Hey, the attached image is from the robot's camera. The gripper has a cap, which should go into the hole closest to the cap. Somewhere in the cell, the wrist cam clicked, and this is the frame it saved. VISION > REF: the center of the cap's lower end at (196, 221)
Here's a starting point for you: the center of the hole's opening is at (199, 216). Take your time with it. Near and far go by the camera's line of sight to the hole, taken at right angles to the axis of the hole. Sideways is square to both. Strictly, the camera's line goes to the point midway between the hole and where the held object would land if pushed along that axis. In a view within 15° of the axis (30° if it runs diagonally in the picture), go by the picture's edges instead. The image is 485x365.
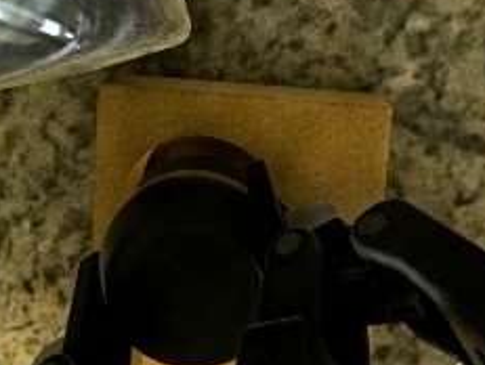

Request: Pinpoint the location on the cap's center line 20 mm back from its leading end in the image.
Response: (193, 252)

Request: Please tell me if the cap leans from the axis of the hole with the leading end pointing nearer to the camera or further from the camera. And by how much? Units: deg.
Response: 1 deg nearer

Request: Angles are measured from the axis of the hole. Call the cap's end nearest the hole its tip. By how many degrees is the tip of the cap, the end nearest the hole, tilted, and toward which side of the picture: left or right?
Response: 9° to the left

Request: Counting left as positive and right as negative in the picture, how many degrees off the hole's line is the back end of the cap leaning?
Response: -9°
